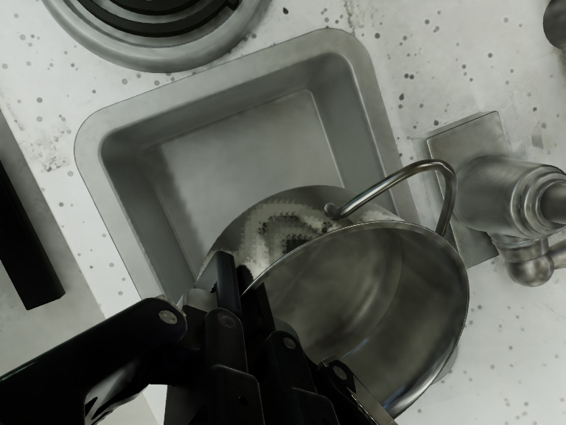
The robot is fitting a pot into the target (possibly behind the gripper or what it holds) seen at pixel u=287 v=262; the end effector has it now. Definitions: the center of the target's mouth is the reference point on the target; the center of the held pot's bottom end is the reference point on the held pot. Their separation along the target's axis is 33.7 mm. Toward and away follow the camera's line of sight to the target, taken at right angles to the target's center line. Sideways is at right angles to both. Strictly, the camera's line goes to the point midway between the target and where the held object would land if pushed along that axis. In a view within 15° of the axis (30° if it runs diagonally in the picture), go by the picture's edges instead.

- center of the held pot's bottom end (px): [296, 277]
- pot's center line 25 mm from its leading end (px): [315, 304]
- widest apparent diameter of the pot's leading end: 185 px
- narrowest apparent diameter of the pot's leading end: 142 px
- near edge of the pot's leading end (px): [260, 205]
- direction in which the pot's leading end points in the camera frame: [-0.35, -0.41, 0.84]
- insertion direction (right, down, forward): [-0.14, -0.15, 0.98]
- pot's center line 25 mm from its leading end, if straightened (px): [305, 293]
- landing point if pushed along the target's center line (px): [287, 261]

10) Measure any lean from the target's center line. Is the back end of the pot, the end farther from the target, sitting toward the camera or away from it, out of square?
Away from it

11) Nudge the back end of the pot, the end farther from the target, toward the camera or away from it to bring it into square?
Toward the camera

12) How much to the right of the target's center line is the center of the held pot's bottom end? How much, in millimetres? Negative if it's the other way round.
0.5

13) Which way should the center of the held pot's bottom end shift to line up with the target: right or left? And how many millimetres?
0.5 mm left
